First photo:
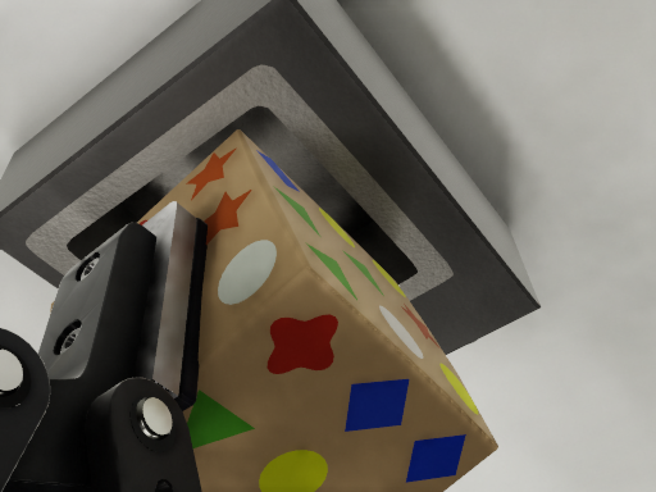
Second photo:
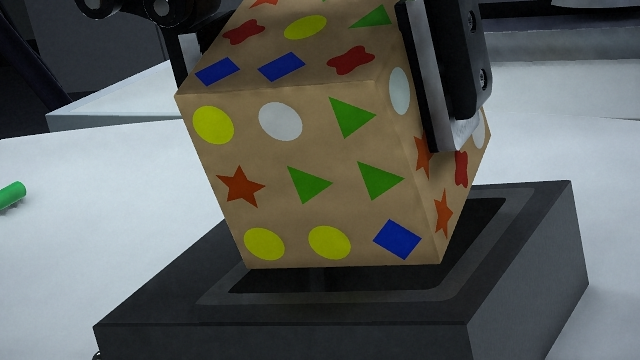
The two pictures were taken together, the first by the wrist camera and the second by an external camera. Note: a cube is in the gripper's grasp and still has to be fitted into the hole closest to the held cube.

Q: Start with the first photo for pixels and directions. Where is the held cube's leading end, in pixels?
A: (232, 290)

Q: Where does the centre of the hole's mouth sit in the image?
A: (247, 259)

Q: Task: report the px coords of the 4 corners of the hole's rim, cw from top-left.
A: (60, 246), (263, 99), (421, 272), (235, 375)

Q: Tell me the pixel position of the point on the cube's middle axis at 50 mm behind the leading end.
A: (284, 454)

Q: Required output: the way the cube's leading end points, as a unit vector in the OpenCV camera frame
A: [-0.28, -0.48, 0.83]

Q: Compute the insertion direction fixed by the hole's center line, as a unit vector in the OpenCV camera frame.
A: [-0.06, -0.65, 0.76]

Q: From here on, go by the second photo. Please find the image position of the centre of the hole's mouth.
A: (371, 243)

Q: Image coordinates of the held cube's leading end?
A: (373, 203)

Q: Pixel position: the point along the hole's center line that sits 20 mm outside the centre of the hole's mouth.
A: (355, 173)

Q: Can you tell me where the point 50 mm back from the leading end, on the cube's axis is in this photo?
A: (312, 43)

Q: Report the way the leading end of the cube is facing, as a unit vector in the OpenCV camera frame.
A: [0.32, 0.79, 0.53]

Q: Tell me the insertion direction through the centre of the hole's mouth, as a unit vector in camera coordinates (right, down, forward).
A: [0.22, 0.93, 0.30]

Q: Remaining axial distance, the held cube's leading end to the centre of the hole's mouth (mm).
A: 10.7 mm

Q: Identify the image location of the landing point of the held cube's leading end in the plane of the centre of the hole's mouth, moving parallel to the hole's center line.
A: (381, 240)

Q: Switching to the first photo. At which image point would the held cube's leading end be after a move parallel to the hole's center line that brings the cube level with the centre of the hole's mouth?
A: (234, 257)

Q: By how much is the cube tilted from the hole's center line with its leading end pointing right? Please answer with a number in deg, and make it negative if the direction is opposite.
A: -11

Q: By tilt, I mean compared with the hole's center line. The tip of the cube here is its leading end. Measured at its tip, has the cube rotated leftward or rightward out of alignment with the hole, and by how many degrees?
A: Leftward, 11°

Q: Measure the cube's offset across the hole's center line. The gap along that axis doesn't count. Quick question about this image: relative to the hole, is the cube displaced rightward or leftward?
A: It's displaced leftward.

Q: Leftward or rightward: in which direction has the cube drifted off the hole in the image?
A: Leftward

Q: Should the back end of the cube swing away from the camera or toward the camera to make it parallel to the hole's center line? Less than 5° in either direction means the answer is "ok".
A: Away

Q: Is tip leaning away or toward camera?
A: away

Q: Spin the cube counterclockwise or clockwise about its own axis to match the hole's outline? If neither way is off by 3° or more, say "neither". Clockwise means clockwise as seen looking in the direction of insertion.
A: neither

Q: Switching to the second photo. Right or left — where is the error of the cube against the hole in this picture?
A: Right

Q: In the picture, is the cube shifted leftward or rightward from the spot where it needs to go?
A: It's shifted rightward.
